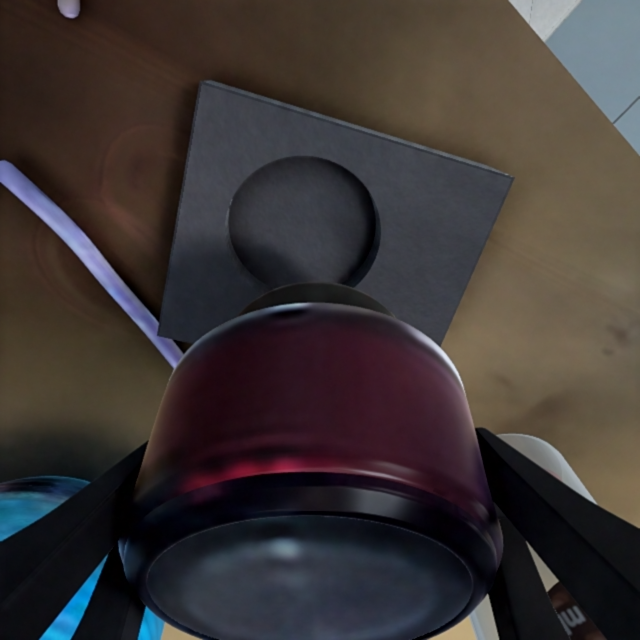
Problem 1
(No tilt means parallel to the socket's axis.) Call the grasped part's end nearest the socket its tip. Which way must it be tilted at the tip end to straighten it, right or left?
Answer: left
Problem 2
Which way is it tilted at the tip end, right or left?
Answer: right
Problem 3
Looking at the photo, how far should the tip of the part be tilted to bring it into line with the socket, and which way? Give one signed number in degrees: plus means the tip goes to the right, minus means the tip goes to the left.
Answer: -5°
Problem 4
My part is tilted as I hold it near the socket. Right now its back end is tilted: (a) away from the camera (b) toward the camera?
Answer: a
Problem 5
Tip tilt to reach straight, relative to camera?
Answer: 13° away from the camera.
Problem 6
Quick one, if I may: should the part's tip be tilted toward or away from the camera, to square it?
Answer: Away
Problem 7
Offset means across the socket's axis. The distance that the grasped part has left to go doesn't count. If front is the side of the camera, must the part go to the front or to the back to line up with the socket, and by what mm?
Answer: To the front, 20.5 mm.
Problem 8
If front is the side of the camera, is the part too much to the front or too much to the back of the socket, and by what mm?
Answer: Too much to the back, 20.5 mm.
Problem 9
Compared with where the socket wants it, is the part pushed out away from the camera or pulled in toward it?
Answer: Pushed out
